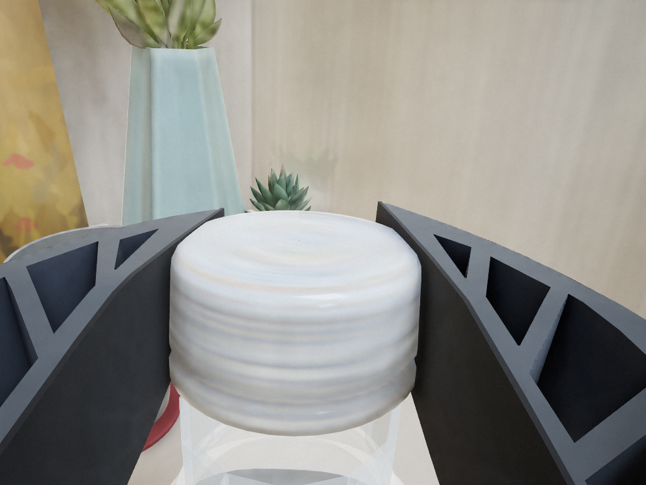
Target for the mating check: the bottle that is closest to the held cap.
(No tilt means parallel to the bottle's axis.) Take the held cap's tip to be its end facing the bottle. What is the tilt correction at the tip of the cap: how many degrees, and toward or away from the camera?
6° away from the camera
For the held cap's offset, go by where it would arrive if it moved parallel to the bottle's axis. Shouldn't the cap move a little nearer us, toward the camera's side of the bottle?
Yes
